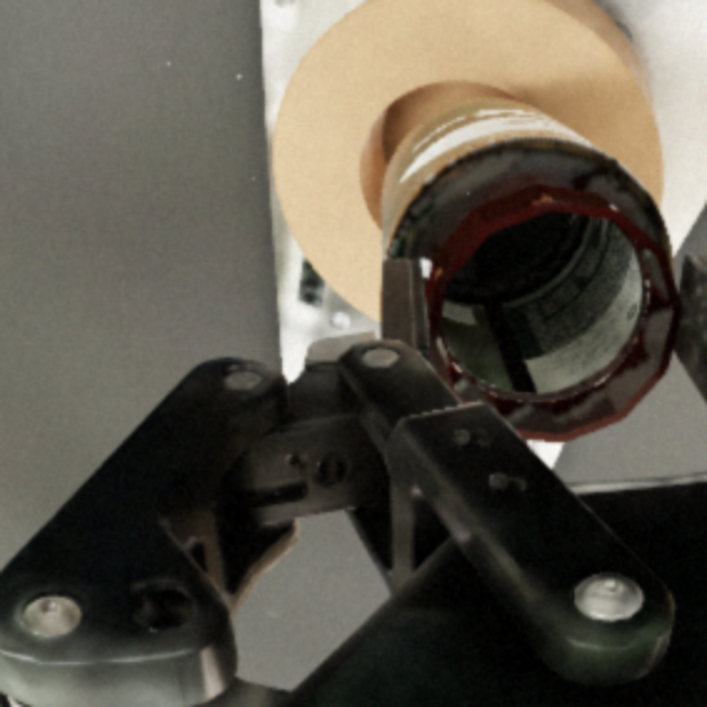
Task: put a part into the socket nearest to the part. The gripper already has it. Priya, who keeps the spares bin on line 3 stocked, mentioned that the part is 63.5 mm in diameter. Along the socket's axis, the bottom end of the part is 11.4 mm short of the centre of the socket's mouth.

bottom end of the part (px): [484, 199]
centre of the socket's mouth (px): [461, 181]
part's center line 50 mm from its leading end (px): [508, 240]
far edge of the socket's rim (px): [430, 266]
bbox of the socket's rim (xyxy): [359, 80, 567, 274]
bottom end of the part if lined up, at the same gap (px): [455, 196]
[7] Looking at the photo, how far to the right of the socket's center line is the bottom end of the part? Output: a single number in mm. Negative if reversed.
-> 8.7
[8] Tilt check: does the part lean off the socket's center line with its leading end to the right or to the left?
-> left
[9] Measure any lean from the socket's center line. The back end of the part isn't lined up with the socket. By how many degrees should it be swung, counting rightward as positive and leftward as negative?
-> -10°
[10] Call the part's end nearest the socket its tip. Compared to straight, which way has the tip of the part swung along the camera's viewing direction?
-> Away from the camera
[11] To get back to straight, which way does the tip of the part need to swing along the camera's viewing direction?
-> Toward the camera
